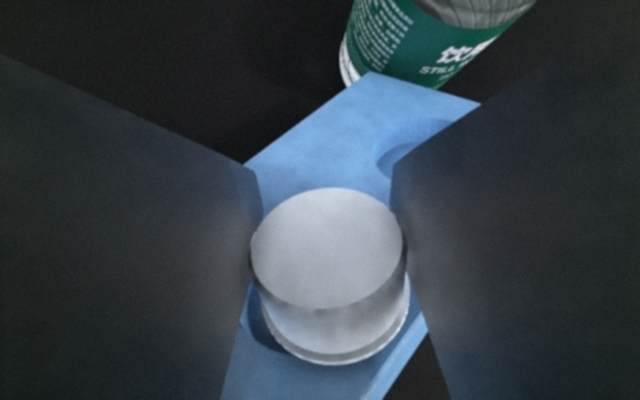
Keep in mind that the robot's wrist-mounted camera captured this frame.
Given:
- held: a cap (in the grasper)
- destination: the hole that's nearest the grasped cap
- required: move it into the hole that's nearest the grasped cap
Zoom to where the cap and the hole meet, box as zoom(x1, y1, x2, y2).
zoom(130, 20, 510, 400)
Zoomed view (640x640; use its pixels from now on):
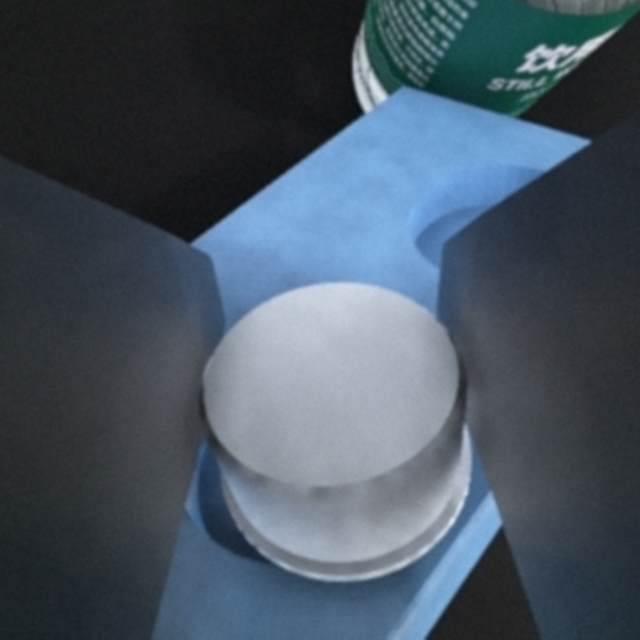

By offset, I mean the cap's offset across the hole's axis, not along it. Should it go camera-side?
No.

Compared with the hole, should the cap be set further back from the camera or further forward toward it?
Further back

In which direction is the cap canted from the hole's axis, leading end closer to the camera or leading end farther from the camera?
Closer

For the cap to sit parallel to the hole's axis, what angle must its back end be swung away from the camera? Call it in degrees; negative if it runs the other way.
-4
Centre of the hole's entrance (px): (294, 436)
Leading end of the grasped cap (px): (343, 452)
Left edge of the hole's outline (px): (176, 472)
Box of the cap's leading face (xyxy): [223, 357, 470, 580]
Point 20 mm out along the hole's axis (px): (265, 354)
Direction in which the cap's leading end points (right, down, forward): [0.13, 0.71, 0.69]
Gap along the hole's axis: 3.7 mm
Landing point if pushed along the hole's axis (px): (346, 464)
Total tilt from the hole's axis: 4°
